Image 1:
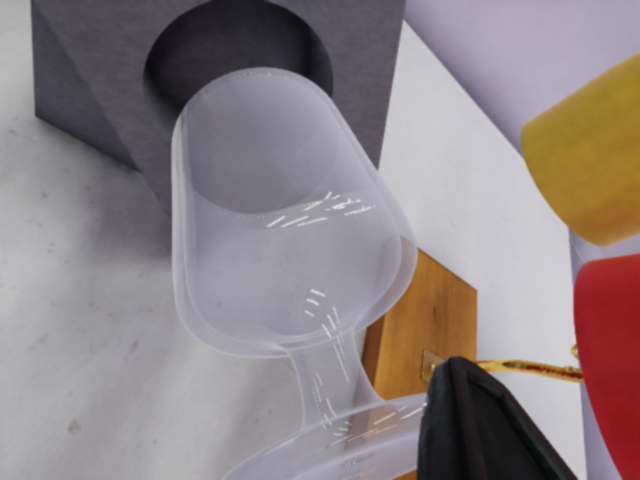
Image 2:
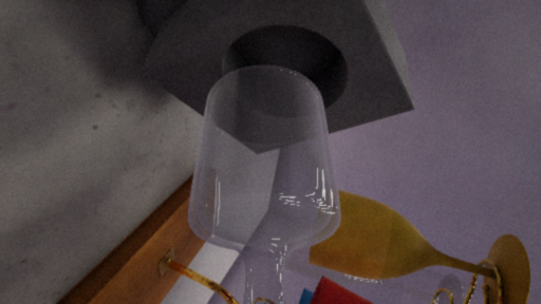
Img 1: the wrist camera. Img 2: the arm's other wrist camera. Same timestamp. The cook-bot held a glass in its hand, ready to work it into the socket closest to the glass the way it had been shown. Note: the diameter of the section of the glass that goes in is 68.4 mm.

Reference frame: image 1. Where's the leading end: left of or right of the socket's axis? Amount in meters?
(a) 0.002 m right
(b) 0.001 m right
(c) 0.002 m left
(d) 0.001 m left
b

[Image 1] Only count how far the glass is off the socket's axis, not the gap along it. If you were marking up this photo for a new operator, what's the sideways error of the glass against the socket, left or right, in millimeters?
Right, 1 mm

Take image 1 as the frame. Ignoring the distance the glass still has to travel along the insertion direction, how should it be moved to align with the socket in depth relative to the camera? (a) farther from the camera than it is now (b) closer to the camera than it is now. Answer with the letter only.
b

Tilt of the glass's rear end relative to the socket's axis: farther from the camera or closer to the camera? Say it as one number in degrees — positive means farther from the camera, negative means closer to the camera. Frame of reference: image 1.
-9

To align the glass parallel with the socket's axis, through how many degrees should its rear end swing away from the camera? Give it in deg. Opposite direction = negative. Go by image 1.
+9
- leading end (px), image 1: [263, 154]
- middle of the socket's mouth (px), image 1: [245, 100]
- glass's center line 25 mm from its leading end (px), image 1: [274, 192]
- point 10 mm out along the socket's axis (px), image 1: [249, 116]
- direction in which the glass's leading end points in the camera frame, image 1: [-0.27, -0.71, 0.65]
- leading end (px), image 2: [265, 112]
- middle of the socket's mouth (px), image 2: [283, 80]
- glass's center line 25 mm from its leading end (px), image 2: [264, 146]
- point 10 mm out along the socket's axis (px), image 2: [282, 92]
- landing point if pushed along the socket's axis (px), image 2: [268, 89]
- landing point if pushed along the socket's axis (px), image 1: [254, 126]

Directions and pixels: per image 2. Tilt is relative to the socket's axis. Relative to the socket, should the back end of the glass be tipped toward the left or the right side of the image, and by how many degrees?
Toward the left side, 6 degrees

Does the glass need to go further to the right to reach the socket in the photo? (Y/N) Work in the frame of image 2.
Y

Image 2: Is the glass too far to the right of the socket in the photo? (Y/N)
N
